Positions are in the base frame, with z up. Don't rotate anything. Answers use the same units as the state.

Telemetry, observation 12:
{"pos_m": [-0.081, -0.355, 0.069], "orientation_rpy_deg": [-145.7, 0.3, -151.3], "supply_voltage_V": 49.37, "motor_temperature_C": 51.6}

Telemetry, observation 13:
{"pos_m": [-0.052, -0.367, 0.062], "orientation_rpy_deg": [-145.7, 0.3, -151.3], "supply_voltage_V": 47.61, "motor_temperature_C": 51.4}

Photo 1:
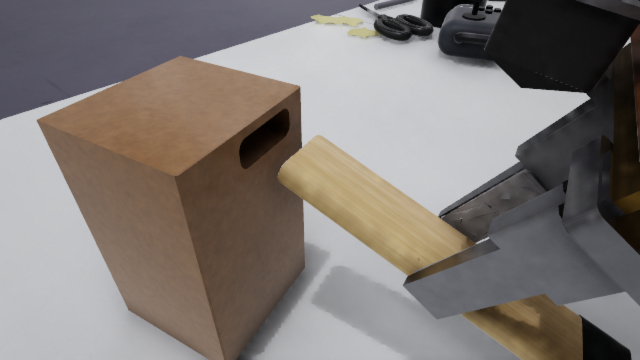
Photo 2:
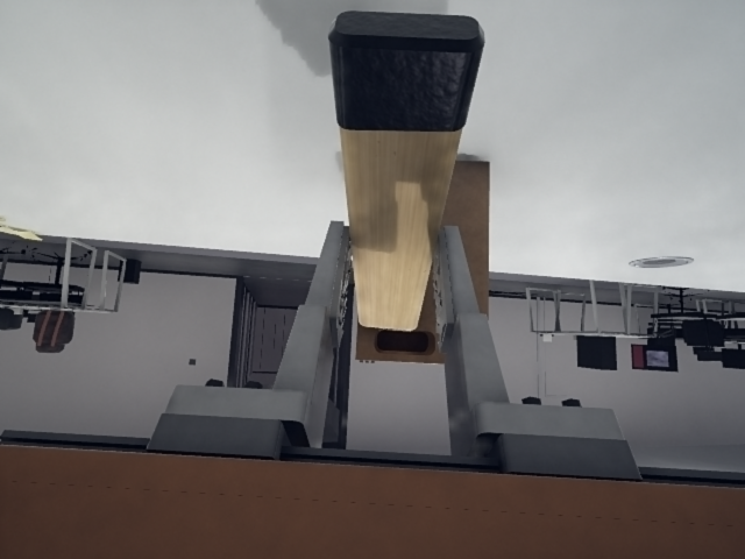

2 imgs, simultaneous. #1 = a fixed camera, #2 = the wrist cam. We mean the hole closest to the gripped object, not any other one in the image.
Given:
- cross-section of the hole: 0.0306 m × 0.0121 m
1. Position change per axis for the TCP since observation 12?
[0.029, -0.012, -0.007]

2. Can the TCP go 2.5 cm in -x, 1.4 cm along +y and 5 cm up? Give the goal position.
[-0.077, -0.353, 0.112]
